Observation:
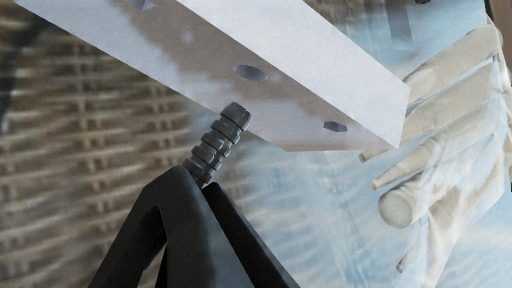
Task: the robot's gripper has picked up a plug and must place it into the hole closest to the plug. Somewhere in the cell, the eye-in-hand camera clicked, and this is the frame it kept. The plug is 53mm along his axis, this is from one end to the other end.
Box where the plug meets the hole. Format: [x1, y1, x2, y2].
[140, 40, 310, 210]
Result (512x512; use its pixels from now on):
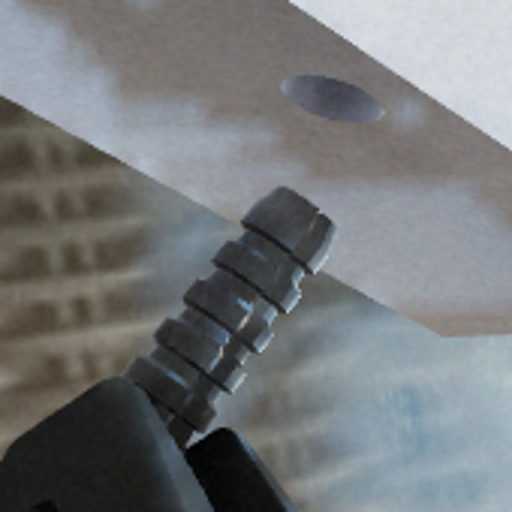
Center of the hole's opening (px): [332, 99]
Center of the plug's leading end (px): [308, 205]
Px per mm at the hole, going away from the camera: 4.0
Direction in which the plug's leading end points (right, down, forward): [0.58, -0.80, 0.14]
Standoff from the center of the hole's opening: 9.9 mm
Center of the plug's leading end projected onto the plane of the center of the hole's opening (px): [335, 112]

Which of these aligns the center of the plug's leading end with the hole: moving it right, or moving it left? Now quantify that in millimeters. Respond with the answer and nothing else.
Left, 0.6 mm

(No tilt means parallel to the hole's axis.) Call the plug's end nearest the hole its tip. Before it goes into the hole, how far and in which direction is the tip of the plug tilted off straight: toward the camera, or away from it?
8° toward the camera

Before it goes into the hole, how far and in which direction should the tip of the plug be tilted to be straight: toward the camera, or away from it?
8° away from the camera

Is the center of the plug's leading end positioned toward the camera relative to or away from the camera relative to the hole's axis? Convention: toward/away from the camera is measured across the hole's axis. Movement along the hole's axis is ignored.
Away

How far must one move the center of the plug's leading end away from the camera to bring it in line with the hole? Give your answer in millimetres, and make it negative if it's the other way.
-2.9

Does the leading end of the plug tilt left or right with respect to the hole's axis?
Right

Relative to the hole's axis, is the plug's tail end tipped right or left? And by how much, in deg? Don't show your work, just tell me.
Left, 20 degrees
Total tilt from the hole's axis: 21 degrees
